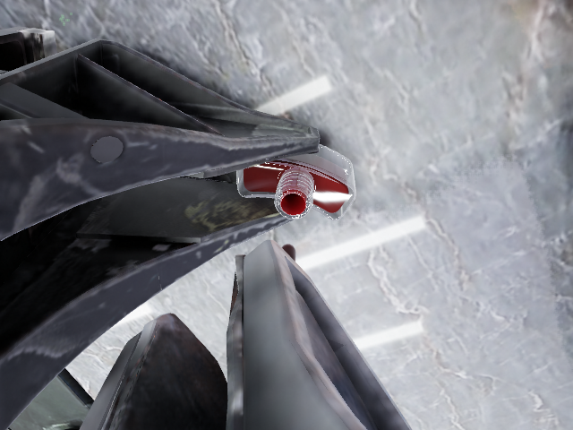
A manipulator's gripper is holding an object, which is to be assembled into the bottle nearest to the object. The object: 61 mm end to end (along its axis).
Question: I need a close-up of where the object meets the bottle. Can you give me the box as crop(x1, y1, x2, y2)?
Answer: crop(230, 150, 350, 270)
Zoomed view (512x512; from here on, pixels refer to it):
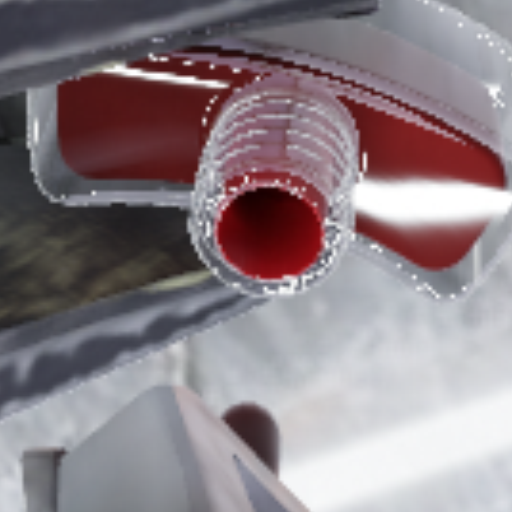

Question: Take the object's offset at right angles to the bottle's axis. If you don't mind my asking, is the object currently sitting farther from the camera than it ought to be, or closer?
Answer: closer

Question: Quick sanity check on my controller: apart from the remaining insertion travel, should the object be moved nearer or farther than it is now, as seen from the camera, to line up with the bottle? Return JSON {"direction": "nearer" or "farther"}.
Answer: {"direction": "farther"}

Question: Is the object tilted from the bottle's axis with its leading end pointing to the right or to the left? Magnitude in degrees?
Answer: Unclear from this view: somewhere between 37 degrees left and 0 degrees. I'd look again from closer, or from another side.

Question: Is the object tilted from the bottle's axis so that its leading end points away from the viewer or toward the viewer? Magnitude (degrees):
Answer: Unclear from this view: somewhere between 13 degrees toward and 23 degrees away. A closer look or another angle would help.
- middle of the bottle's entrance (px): x=269, y=234
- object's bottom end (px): x=246, y=425
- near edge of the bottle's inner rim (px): x=275, y=187
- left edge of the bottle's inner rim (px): x=218, y=227
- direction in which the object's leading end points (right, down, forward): [-0.02, -0.46, 0.89]
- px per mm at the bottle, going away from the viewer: 12.6
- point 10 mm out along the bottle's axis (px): x=260, y=301
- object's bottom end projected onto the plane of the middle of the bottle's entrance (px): x=275, y=209
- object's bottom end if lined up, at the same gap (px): x=239, y=453
